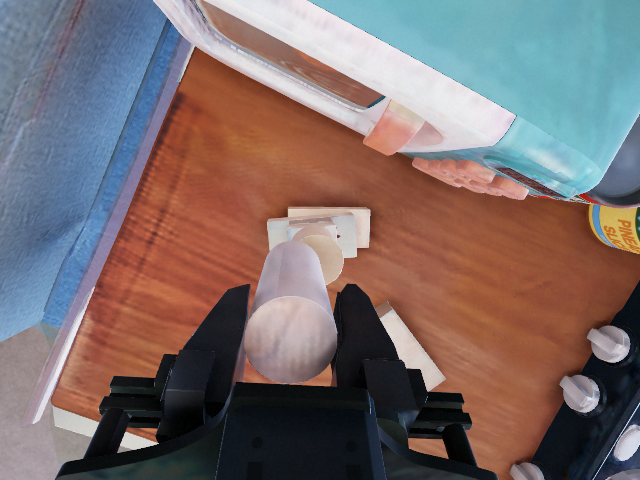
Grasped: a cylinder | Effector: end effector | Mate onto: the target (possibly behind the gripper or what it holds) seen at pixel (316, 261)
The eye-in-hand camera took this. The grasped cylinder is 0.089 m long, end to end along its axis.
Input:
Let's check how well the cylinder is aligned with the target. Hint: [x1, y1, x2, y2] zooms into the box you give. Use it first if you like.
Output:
[220, 210, 380, 370]
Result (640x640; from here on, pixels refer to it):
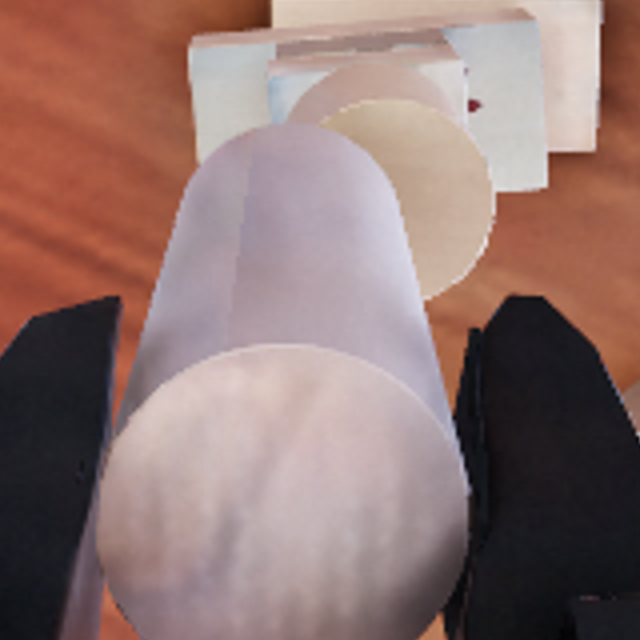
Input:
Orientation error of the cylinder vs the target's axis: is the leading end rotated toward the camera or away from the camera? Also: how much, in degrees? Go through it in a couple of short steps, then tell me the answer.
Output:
If it were straight, the cylinder would be seen about 16° from end-on
It's seen about 15° from end-on
Its rear end leans 16 - 15 = 1° toward the camera, so its leading end points away from the camera
So: away, 1 degree
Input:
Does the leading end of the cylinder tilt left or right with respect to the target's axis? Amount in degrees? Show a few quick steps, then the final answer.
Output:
Leading end at (289, 231)
50 mm back along its center line: (287, 358)
If it were straight, that would be at (295, 363)
The difference has a component of 7.3 px left
At about 9.78 px/mm, that's 7.3 / 9.78 = 0.7 mm
Its rear end leans asin(0.7 / 50) = 1° that way, so its leading end points right
So: right, 1 degree
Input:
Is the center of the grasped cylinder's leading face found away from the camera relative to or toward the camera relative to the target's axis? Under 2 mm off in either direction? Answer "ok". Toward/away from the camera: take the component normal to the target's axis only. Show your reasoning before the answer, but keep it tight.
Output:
Leading end at (289, 231), target at (387, 205)
Gap along the axis ≈ 3.5 mm
Pushed straight on, it lands at (289, 224)
Its miss has a component of 2.7 px away from the camera
Scale that way ≈ 7.1 px/mm
Offset = 2.7 / 7.1 = 0.4 mm
So: ok
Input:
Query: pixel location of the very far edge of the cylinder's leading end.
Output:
(307, 336)
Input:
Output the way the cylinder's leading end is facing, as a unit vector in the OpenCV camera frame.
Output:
[-0.06, -0.19, 0.98]
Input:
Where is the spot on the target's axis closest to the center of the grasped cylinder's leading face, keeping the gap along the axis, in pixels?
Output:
(389, 212)
